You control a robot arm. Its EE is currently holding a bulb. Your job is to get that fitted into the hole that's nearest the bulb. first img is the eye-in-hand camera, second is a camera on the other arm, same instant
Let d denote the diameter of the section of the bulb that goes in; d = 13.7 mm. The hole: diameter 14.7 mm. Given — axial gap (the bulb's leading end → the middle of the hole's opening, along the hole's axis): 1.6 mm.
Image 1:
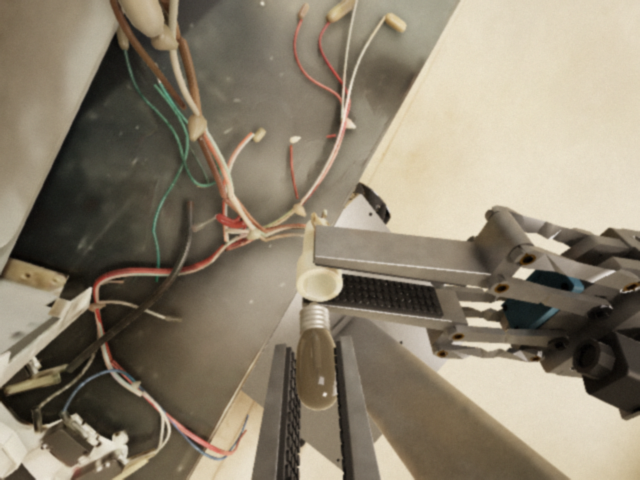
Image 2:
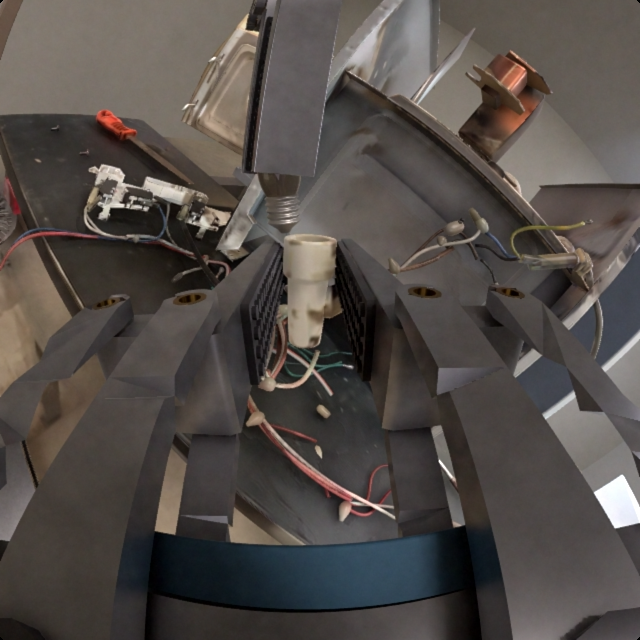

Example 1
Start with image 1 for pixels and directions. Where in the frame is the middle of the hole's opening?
[319, 286]
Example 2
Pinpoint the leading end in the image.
[313, 303]
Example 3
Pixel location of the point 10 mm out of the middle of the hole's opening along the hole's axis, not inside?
[319, 303]
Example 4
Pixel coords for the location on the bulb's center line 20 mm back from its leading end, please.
[315, 343]
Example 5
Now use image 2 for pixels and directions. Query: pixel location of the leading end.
[285, 232]
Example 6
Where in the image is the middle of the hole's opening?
[310, 238]
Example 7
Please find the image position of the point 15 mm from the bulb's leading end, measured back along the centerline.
[281, 196]
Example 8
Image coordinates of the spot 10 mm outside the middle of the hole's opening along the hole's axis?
[312, 213]
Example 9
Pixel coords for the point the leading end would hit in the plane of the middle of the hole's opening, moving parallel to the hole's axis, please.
[285, 236]
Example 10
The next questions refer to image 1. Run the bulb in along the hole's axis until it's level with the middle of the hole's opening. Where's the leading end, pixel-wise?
[313, 301]
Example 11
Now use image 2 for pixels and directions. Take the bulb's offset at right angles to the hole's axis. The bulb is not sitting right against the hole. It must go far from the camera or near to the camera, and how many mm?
Near to the camera, by 1.1 mm.
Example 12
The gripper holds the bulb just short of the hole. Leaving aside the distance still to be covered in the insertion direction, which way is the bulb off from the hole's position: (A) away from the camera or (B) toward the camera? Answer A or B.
A
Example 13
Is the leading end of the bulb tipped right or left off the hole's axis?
right
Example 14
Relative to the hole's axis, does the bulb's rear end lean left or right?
left
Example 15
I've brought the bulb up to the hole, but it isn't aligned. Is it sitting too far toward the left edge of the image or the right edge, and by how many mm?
The left edge, 10.4 mm
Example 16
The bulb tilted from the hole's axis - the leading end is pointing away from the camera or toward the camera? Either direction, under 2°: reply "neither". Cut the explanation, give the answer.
away
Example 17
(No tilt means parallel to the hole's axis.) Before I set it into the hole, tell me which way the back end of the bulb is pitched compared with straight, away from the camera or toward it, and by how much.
Toward the camera by 4°
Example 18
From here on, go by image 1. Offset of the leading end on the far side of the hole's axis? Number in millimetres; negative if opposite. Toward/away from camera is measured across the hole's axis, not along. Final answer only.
10.0
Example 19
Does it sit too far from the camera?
Yes.
